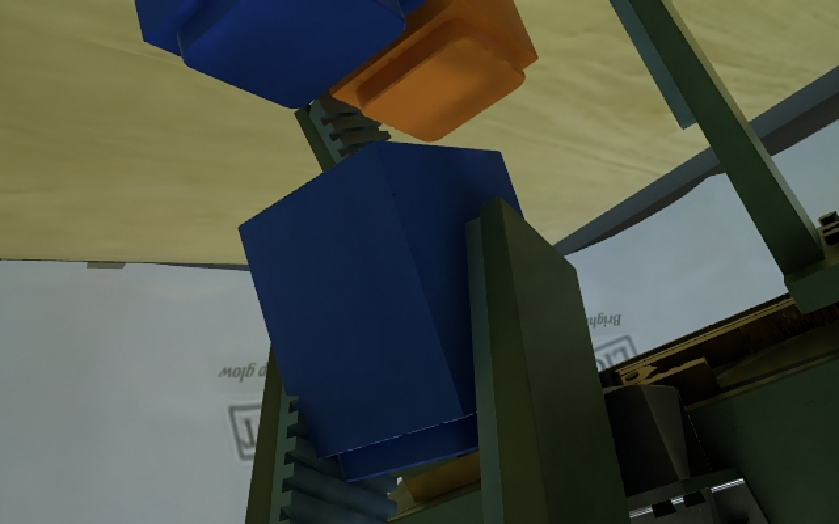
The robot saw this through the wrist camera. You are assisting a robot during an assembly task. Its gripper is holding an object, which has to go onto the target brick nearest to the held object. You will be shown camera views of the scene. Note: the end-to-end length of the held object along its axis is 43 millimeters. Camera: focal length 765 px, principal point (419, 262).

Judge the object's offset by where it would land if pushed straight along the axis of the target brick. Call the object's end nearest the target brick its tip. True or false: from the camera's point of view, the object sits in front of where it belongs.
False

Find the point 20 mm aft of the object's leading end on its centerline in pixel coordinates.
(409, 303)

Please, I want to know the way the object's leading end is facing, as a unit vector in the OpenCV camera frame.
[-0.31, -0.94, 0.16]

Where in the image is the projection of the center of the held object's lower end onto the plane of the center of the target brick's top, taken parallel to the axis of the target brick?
(339, 87)

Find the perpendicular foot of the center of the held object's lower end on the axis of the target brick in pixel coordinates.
(333, 153)

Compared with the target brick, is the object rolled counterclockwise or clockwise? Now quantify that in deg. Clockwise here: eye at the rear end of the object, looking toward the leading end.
8 degrees counterclockwise

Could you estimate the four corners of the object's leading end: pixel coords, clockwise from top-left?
(236, 226), (373, 139), (501, 150), (370, 221)

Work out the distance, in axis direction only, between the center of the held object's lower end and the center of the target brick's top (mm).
20.0

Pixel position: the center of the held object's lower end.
(371, 187)

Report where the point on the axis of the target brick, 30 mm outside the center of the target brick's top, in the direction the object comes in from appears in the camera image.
(351, 212)

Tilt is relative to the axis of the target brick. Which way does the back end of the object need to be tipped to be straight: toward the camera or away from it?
The back end needs to be tipped toward the camera.

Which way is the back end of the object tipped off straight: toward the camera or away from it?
The back end is tipped away from the camera.

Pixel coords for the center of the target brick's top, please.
(299, 44)

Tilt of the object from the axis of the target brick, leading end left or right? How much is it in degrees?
0 degrees

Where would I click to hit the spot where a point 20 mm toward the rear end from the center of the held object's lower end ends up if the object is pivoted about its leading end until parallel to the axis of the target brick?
(408, 298)
